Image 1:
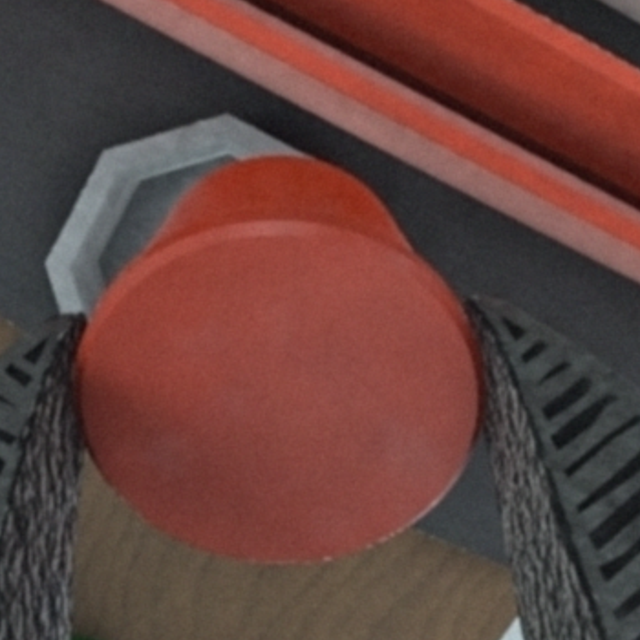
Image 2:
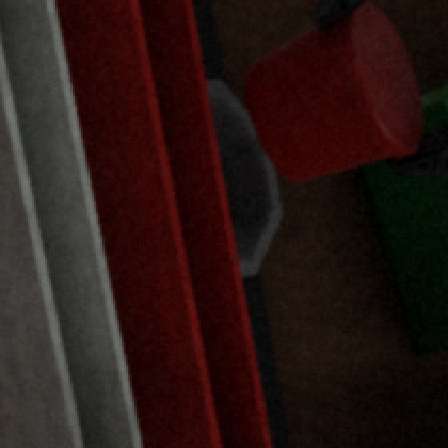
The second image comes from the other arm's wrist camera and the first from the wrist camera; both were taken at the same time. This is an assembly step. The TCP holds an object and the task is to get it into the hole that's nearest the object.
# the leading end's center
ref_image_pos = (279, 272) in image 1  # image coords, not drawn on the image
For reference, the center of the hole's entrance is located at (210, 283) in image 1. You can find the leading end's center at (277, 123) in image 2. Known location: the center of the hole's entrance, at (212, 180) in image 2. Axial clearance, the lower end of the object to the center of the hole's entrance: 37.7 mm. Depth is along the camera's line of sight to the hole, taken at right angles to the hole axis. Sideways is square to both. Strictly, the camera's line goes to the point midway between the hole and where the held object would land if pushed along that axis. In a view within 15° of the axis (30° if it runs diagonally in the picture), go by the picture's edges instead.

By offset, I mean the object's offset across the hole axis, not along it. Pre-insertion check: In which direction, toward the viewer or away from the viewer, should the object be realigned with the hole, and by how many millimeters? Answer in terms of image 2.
Away from the viewer, 9.4 mm

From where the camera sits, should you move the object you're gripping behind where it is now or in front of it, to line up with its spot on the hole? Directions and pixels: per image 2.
Behind

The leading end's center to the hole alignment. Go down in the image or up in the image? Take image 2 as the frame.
down

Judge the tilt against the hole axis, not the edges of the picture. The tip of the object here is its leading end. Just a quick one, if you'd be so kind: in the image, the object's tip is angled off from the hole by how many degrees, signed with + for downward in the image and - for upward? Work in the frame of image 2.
+6°

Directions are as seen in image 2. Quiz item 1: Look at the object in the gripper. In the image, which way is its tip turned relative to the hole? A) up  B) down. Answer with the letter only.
B

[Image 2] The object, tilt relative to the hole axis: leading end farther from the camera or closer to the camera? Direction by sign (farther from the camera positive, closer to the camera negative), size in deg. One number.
-17

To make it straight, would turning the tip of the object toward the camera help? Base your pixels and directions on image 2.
No
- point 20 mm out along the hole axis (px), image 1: (199, 298)
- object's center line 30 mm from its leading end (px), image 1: (279, 396)
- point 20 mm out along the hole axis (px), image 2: (263, 166)
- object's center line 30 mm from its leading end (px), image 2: (375, 80)
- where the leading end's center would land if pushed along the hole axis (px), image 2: (180, 152)
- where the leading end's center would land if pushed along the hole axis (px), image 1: (281, 250)

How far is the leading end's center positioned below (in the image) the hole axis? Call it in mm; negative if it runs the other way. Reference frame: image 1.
-5.8
